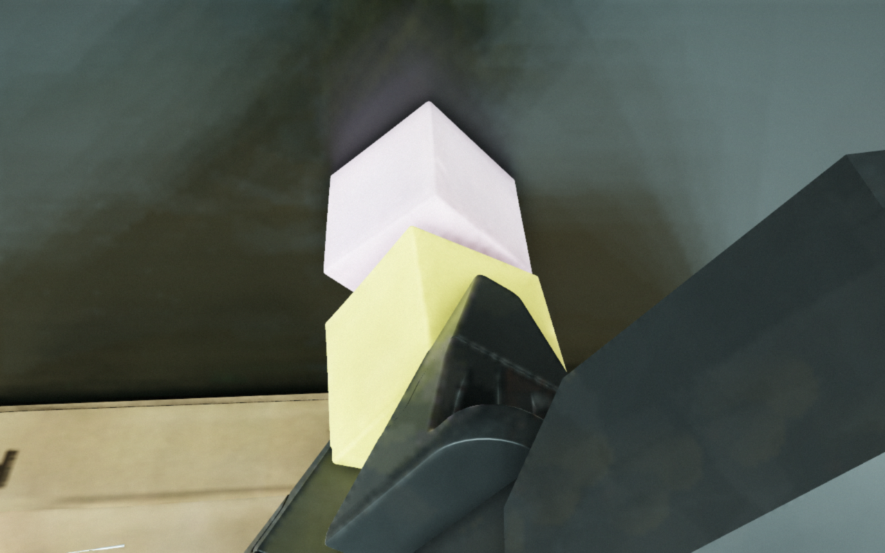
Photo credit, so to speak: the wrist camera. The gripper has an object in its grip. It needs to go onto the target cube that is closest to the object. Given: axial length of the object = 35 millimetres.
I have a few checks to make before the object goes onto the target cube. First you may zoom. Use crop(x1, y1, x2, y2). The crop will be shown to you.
crop(190, 110, 580, 500)
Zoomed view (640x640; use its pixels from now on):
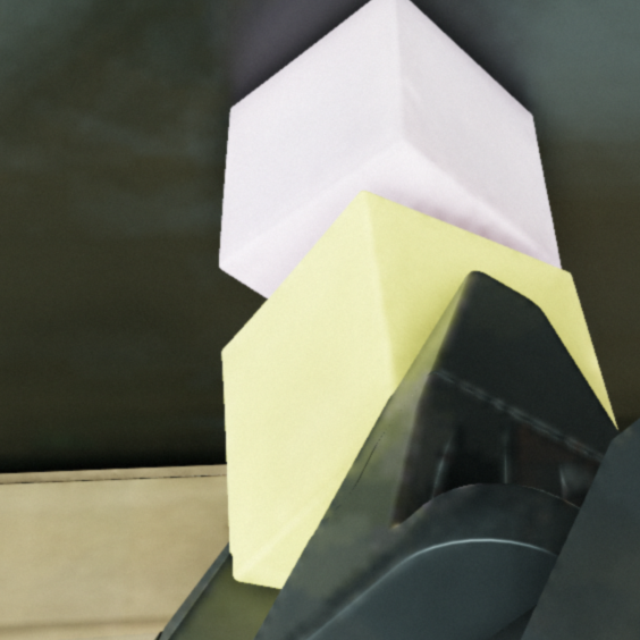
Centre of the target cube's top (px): (392, 271)
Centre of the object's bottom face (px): (394, 309)
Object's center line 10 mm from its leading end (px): (404, 368)
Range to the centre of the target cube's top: 17.2 cm
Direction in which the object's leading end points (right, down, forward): [-0.14, -0.74, 0.66]
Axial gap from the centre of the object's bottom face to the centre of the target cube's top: 8.8 mm
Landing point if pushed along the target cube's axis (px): (392, 261)
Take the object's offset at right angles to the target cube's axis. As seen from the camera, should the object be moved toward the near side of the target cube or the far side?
far
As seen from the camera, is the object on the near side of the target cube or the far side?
near
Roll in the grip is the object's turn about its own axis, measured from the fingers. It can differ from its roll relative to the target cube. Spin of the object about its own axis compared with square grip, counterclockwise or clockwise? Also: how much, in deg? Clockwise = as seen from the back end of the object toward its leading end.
0 degrees
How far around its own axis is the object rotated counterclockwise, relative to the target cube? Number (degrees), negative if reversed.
13
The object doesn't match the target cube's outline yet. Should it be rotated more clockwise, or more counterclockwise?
It should be rotated more clockwise.
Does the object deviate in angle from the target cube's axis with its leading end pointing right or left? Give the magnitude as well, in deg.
Left, 5 degrees
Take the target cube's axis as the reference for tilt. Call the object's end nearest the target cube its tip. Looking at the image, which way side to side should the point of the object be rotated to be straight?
Right
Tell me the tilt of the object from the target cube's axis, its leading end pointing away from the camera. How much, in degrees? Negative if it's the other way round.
0
